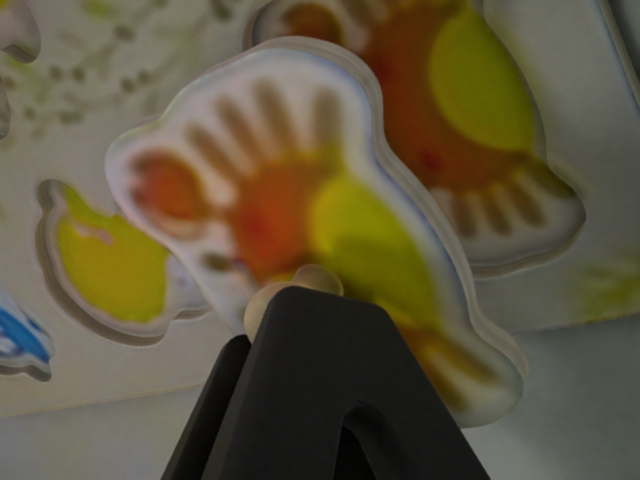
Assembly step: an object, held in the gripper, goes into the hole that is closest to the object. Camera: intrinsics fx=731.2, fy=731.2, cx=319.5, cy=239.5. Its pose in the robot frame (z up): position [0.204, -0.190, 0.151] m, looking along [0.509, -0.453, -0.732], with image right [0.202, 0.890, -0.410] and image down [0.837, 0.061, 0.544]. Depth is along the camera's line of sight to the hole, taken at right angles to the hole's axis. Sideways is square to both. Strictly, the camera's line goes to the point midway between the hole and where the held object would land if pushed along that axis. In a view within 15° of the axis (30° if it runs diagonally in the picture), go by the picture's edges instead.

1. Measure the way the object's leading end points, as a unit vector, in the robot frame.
[-0.03, -0.02, -1.00]
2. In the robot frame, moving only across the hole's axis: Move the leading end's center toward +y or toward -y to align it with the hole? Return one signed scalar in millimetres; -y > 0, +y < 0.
-2
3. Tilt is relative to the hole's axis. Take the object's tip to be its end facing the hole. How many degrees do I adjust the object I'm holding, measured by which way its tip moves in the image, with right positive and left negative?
2°
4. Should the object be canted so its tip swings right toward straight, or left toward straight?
Right
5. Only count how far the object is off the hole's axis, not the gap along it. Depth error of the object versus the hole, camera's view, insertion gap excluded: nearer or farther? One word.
farther
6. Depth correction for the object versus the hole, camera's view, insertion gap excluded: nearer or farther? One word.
nearer
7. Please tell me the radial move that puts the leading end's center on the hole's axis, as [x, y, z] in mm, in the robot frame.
[-3.8, 2.4, 0.0]
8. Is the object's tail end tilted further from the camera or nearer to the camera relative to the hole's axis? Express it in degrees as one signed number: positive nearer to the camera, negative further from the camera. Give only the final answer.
-1
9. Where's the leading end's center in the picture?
(315, 264)
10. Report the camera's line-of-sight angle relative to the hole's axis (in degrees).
32°
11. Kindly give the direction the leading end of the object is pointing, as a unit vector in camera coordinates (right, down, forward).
[0.39, -0.57, 0.73]
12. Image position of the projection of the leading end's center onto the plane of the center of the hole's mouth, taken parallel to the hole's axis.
(395, 155)
